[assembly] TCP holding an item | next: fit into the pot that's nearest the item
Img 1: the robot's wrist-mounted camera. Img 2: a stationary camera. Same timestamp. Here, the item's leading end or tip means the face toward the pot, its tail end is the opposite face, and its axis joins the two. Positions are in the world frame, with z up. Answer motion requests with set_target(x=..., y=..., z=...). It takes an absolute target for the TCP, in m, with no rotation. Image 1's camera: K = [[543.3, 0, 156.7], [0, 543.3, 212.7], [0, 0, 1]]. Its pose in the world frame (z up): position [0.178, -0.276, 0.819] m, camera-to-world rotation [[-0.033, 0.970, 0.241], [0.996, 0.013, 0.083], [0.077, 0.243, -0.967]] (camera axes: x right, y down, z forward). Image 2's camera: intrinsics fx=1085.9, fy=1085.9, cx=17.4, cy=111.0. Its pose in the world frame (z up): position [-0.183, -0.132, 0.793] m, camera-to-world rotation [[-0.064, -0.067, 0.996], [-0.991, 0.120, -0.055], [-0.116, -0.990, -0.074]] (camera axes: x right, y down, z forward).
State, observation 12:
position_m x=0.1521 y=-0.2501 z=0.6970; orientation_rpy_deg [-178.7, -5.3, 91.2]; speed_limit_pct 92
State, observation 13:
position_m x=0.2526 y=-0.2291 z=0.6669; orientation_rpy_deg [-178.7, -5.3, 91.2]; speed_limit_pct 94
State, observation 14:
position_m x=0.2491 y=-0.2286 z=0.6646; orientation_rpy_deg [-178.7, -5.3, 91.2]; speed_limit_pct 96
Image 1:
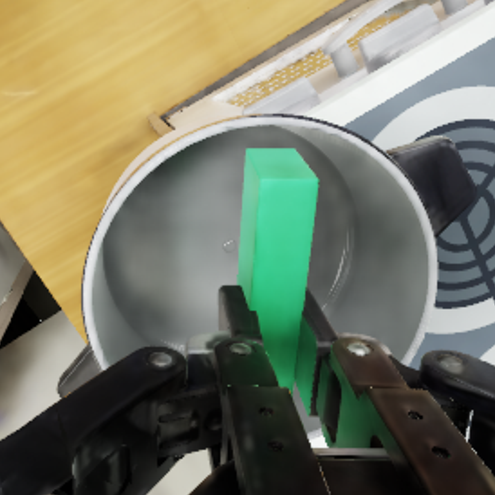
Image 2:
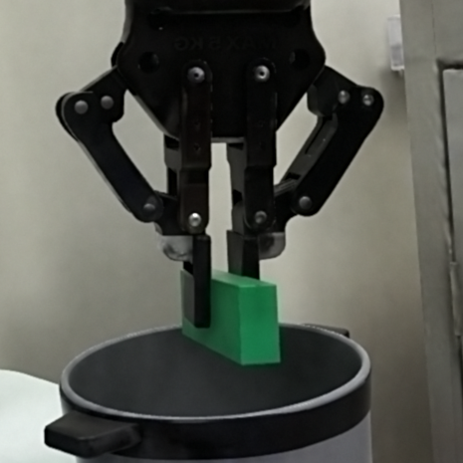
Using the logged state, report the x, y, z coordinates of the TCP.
x=0.2491 y=-0.2286 z=0.6646
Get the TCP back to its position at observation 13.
set_target(x=0.2526, y=-0.2291, z=0.6669)
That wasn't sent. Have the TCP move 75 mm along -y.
set_target(x=0.2491, y=-0.3036, z=0.6646)
